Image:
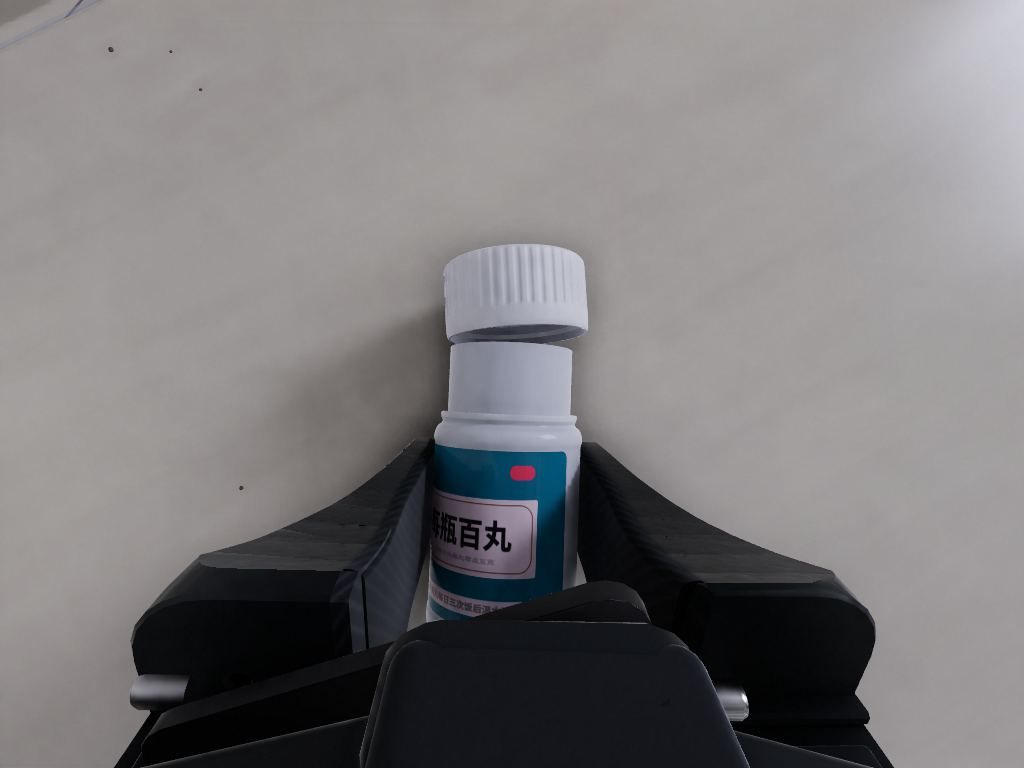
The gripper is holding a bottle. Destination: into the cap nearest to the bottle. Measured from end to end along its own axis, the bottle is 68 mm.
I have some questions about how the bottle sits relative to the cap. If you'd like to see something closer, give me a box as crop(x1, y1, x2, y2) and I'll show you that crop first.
crop(300, 250, 700, 650)
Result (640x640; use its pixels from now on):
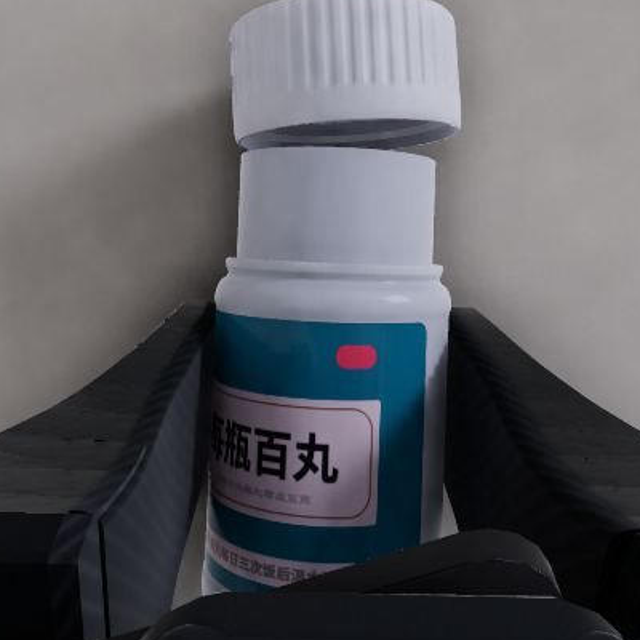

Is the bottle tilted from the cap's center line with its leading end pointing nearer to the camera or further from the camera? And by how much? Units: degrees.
0°

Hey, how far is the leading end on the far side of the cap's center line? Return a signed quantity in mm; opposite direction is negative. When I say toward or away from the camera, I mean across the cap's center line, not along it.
0.1

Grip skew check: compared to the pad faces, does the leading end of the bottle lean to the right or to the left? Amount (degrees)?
0°

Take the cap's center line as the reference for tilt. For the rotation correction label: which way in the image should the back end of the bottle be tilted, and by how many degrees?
Right, 5°

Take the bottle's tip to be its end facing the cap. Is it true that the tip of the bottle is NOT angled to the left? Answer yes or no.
yes
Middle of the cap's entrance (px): (348, 138)
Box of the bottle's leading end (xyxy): [241, 146, 435, 170]
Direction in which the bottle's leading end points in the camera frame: [0.04, -1.00, 0.04]
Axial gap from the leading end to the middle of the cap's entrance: 3.3 mm
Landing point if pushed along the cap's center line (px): (337, 139)
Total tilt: 5°
